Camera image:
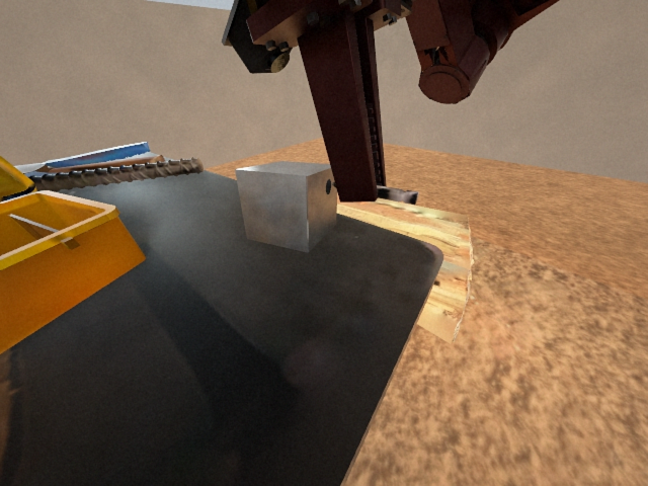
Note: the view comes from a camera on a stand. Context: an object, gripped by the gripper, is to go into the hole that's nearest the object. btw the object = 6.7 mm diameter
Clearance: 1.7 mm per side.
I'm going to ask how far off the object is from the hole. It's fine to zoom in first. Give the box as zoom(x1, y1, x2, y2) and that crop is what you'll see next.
zoom(270, 120, 380, 230)
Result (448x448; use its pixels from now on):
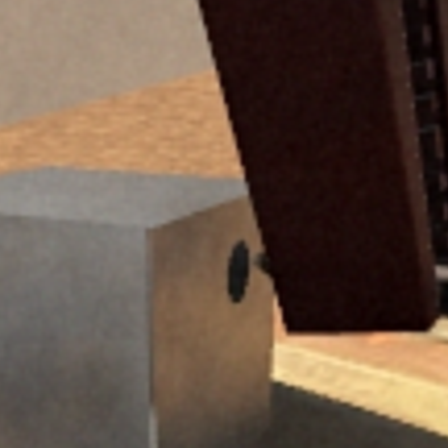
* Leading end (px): (255, 260)
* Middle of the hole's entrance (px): (238, 272)
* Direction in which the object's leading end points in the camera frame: [-0.86, -0.27, 0.43]
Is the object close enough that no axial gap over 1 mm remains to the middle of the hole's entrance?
No
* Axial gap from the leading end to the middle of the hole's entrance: 4.9 mm
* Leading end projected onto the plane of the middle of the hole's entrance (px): (226, 257)
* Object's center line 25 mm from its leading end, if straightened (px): (415, 276)
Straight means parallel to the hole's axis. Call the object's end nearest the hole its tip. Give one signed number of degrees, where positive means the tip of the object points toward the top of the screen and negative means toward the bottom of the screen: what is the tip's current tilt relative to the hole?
4
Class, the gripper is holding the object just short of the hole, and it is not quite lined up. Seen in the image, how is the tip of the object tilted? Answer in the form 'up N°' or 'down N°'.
up 4°
